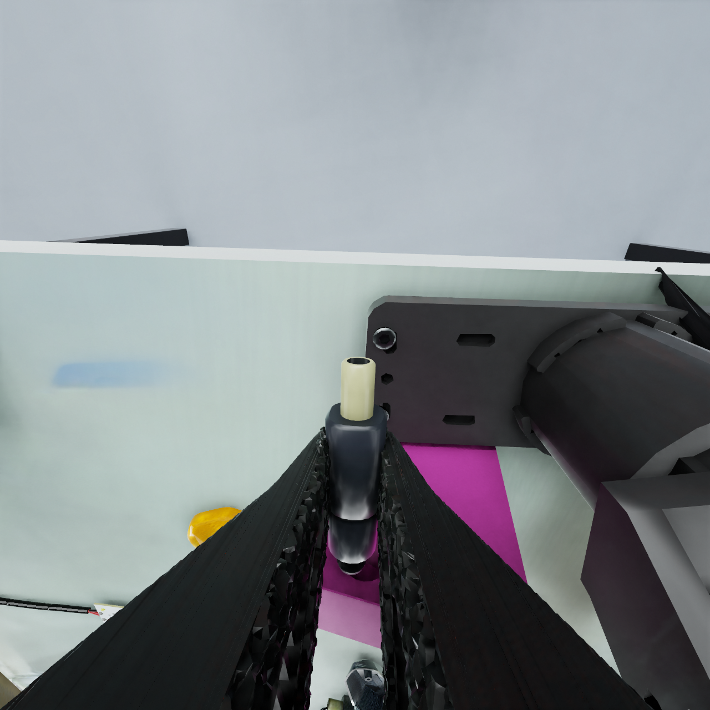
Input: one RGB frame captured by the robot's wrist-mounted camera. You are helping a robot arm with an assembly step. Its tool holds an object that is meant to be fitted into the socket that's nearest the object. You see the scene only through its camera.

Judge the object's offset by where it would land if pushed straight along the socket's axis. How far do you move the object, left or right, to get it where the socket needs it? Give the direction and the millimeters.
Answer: 4.2 mm right
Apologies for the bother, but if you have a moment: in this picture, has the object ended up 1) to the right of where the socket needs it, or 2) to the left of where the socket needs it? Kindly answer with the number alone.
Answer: 2
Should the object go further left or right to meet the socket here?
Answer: right
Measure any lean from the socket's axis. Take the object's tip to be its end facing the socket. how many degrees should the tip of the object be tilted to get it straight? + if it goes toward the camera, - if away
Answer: -9°
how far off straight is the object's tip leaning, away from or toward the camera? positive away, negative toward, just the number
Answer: -9°
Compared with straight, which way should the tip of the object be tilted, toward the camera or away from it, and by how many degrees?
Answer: Away from the camera, 9°
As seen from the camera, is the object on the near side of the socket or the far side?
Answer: near
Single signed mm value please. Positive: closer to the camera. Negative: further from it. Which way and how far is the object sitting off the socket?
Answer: 4.5
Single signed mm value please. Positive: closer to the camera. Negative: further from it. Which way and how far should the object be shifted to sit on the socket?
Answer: -4.5
